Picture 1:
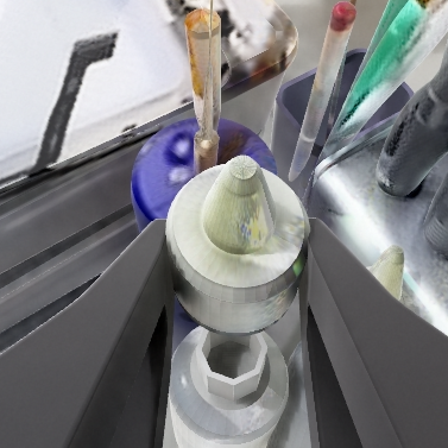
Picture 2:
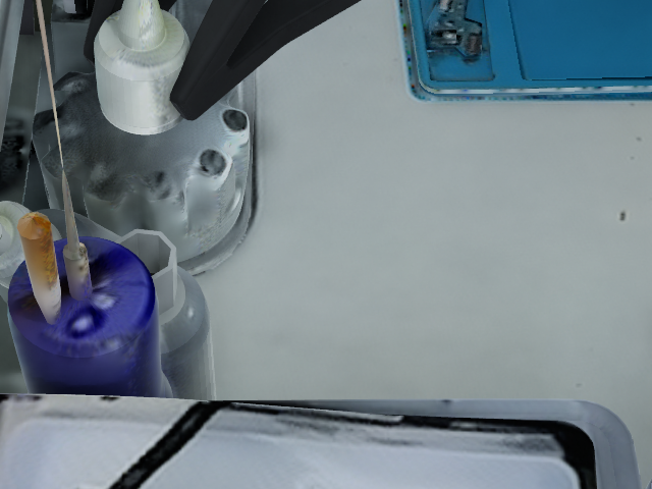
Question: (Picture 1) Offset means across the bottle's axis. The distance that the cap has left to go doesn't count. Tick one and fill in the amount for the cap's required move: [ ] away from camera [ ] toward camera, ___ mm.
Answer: Away from camera, 4 mm
